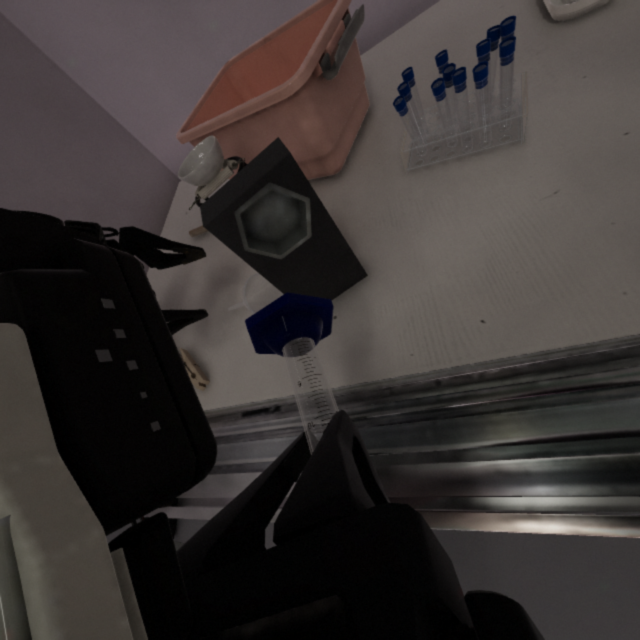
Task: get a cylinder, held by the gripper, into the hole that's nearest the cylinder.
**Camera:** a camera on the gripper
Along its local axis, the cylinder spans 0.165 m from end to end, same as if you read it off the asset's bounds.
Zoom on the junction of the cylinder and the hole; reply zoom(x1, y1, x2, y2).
zoom(110, 130, 430, 450)
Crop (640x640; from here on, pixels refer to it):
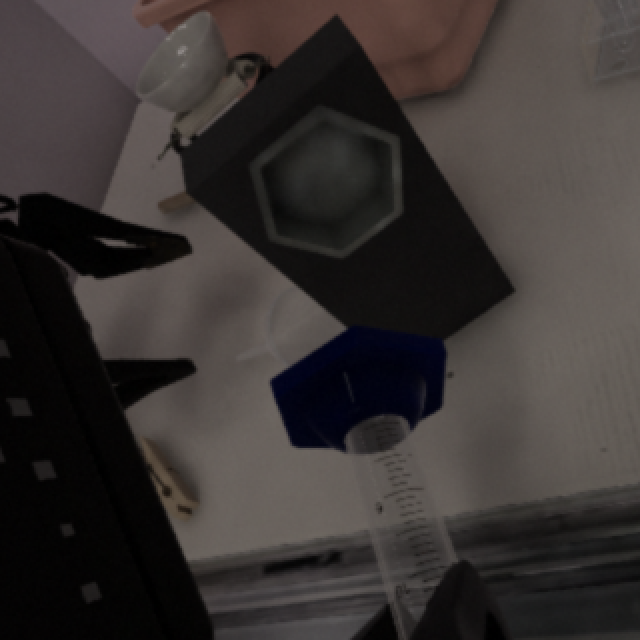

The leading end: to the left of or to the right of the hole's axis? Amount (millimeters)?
left, 18.0 mm

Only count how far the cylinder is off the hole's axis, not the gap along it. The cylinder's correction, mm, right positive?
18.0 mm

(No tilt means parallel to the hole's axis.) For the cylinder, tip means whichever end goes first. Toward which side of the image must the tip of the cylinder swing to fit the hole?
Left

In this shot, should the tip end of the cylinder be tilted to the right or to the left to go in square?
It should be tilted to the left.
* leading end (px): (362,388)
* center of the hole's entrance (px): (332,190)
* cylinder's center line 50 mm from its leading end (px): (410,538)
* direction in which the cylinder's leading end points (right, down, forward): [-0.31, -0.77, 0.56]
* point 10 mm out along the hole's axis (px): (338,203)
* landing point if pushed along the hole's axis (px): (292,202)
